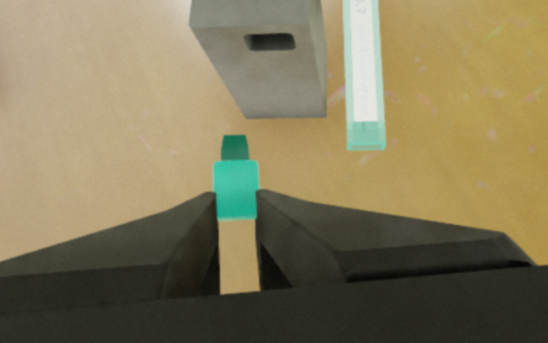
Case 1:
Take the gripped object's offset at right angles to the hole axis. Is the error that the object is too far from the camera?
No
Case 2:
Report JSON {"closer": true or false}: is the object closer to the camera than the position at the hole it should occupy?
{"closer": true}
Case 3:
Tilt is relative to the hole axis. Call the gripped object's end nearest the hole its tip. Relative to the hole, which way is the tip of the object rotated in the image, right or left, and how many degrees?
Left, 6 degrees
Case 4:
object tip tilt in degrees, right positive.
-6
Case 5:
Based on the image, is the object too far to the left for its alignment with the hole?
Yes
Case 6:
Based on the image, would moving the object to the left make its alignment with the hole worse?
Yes
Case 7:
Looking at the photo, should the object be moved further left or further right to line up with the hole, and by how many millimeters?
Further right, 7 mm
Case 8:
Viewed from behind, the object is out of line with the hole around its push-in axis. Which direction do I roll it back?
Counterclockwise
